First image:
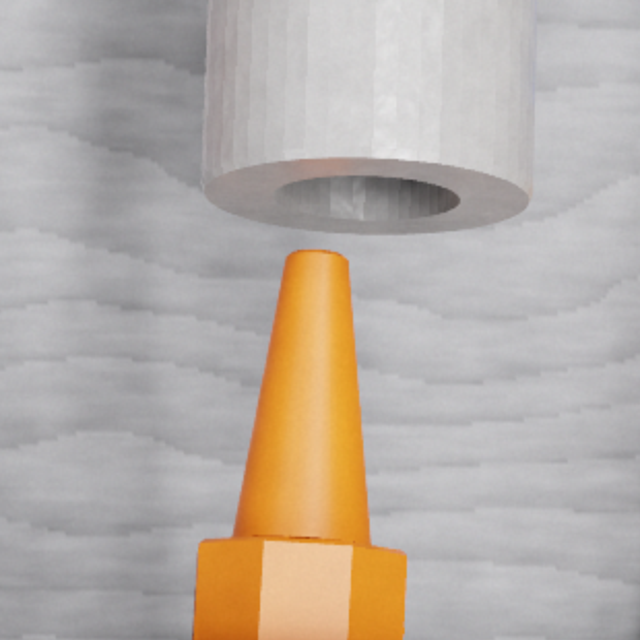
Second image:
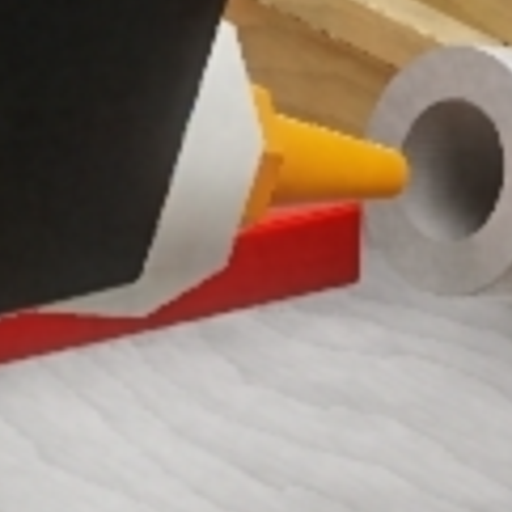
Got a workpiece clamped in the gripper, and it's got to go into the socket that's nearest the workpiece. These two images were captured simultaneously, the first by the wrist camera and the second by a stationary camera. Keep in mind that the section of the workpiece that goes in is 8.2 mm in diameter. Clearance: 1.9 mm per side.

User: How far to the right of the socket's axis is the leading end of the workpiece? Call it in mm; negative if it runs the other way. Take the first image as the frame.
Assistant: -3.0
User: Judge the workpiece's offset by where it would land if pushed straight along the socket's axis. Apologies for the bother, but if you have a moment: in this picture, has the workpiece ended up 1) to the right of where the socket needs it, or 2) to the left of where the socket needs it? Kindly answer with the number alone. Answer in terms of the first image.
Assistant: 2
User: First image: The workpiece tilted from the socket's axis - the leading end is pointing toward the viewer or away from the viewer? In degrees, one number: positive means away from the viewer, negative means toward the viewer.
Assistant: 1
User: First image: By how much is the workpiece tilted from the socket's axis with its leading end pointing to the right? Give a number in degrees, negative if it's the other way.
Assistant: 1
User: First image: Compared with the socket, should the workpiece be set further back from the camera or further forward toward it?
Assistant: Further forward
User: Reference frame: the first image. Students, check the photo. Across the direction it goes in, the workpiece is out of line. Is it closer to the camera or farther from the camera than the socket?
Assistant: Farther
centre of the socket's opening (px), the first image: (366, 198)
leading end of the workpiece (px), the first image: (317, 255)
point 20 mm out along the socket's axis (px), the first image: (357, 509)
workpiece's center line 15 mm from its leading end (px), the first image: (304, 485)
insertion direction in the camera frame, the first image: [0.03, -0.99, 0.12]
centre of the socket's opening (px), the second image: (450, 170)
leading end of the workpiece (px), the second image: (392, 175)
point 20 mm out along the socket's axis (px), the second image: (279, 156)
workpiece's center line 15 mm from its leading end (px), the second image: (261, 161)
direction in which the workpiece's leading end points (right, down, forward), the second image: [0.68, 0.07, 0.73]
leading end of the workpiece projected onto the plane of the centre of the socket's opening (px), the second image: (420, 177)
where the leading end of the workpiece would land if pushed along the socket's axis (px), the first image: (319, 202)
